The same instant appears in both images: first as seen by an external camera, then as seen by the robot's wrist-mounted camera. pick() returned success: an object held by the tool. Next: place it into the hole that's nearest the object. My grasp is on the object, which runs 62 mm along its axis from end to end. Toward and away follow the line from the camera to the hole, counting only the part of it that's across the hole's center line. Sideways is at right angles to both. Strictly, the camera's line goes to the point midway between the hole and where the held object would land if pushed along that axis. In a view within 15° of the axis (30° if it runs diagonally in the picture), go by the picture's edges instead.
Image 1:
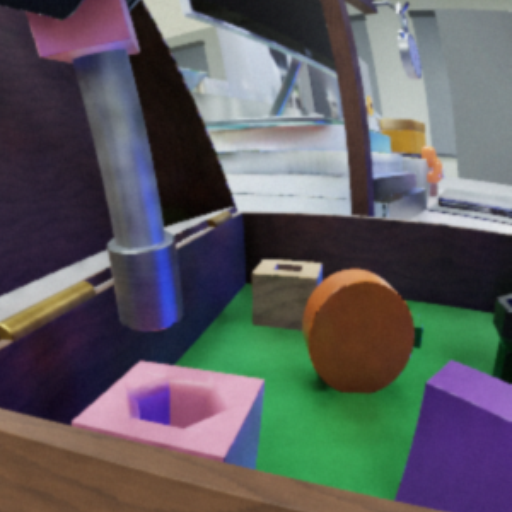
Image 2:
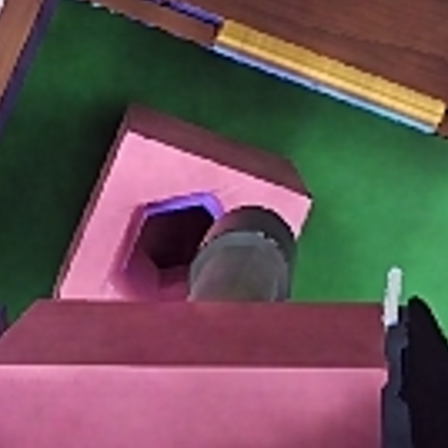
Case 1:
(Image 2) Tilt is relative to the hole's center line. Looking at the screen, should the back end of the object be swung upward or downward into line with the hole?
downward
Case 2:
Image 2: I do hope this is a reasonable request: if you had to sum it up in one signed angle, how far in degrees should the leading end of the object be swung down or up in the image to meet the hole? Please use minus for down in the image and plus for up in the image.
+2°
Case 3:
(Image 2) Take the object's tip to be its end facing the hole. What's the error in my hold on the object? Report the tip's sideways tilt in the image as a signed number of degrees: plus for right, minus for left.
9°
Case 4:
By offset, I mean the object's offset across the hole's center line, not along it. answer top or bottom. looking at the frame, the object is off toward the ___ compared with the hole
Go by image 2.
top
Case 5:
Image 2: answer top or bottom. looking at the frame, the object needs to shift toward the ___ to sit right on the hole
bottom
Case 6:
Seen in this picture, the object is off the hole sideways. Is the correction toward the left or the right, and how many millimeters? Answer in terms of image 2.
Toward the left, 7.8 mm
